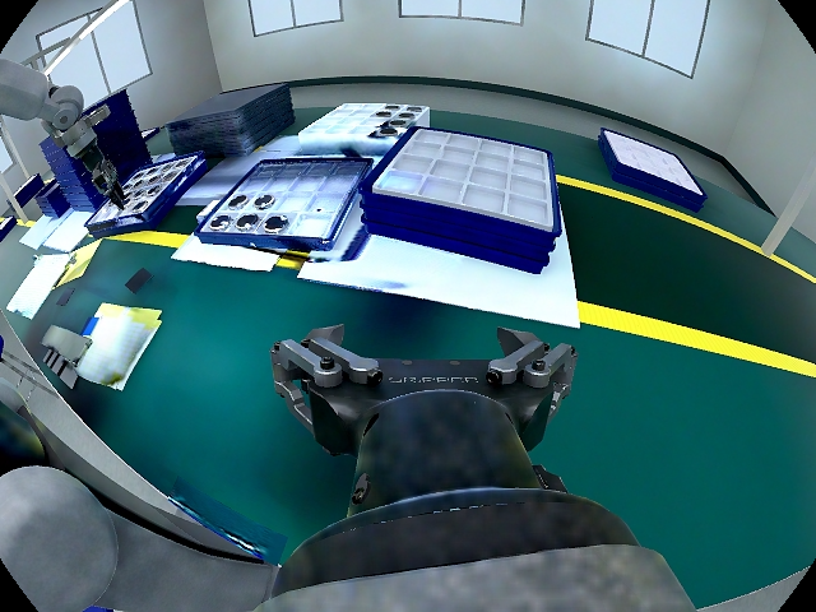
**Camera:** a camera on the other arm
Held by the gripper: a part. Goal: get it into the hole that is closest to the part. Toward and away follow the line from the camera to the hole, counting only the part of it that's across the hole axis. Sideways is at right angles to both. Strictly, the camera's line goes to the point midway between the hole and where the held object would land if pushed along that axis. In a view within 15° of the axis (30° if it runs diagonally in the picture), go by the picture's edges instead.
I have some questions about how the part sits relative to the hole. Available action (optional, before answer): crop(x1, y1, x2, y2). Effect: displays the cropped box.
crop(70, 120, 200, 250)
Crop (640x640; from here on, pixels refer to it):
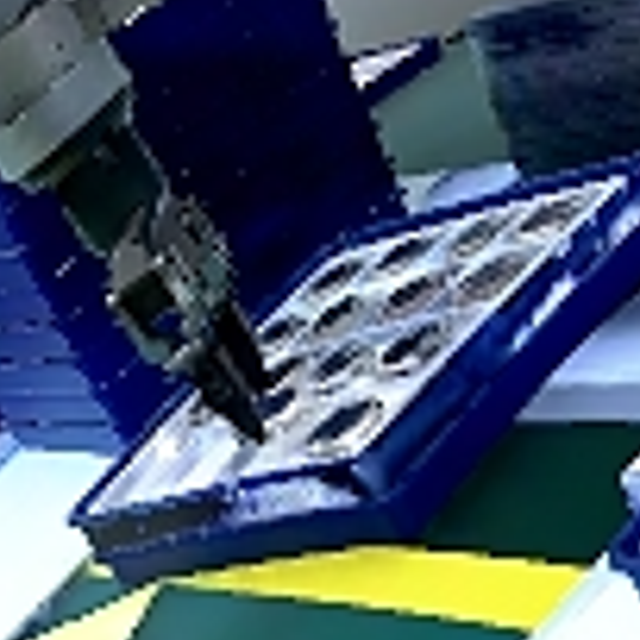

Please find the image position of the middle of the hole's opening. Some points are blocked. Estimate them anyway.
x=272, y=440

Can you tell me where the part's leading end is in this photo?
x=273, y=426

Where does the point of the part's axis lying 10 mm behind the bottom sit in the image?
x=267, y=410

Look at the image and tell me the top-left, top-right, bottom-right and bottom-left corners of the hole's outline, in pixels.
x=273, y=412, x=338, y=397, x=271, y=471, x=208, y=484

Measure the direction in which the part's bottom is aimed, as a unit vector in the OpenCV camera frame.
[-0.14, 0.66, 0.74]

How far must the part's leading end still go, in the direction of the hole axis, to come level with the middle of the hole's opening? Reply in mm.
Hard to tell at this size: probably 0 to 70 mm. A closer look would help.

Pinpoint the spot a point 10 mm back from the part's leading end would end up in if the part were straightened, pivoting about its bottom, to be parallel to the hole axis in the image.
x=265, y=410

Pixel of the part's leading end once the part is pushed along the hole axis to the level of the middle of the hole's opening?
x=276, y=430

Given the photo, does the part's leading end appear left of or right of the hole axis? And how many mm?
Can't tell exactly from this view: probably between 8.0 mm left and 6.0 mm right. A closer look or another angle would help.

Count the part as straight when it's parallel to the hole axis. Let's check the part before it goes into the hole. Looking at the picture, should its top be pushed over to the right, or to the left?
Left

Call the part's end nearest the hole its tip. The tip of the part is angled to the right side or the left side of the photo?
It is angled to the left side.
